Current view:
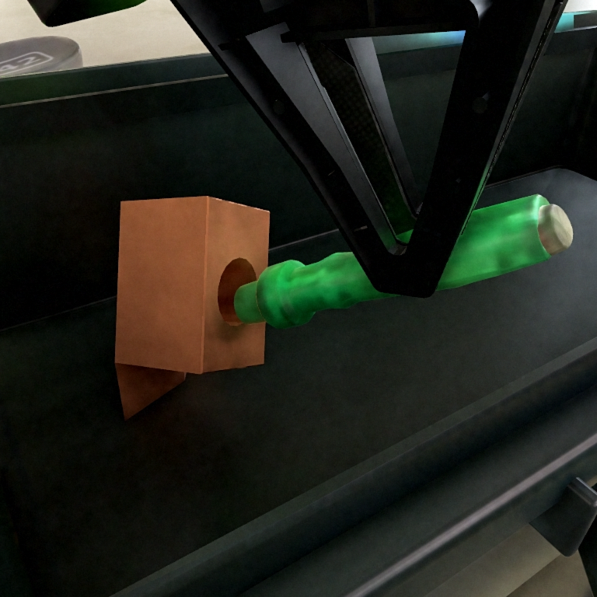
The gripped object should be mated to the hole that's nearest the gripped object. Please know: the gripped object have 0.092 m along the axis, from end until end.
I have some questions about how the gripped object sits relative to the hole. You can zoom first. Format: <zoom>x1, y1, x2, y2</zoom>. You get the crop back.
<zoom>180, 210, 470, 500</zoom>
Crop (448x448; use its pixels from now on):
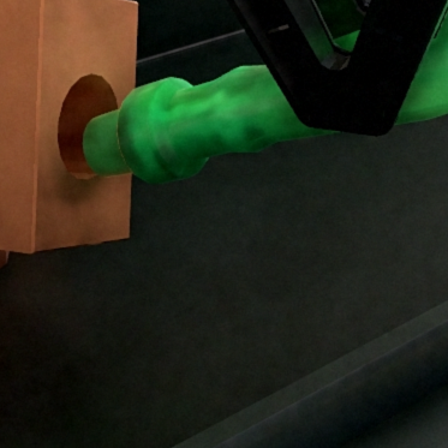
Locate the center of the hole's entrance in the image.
[89, 126]
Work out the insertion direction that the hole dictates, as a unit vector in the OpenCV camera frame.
[-0.86, -0.04, 0.52]
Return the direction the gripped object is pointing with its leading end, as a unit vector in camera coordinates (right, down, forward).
[-0.76, 0.20, 0.62]
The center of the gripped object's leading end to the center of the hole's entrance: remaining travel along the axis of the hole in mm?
1.5 mm
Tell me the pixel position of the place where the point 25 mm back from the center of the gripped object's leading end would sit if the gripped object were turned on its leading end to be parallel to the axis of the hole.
[214, 153]
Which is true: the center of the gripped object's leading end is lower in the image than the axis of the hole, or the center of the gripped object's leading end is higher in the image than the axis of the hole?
Lower
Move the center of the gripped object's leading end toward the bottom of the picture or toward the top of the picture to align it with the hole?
Up
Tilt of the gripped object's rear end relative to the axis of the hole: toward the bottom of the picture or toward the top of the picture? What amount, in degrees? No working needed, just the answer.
13.7° up
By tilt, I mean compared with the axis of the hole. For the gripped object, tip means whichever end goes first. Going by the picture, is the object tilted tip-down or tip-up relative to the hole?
tip-down
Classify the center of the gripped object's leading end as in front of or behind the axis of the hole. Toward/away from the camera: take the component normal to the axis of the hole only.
Behind
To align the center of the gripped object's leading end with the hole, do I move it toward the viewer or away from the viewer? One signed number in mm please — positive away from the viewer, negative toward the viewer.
-2.2
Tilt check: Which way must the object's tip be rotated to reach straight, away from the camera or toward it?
The tip must be rotated 8.6° toward the camera.
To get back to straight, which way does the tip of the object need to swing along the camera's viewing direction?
Toward the camera
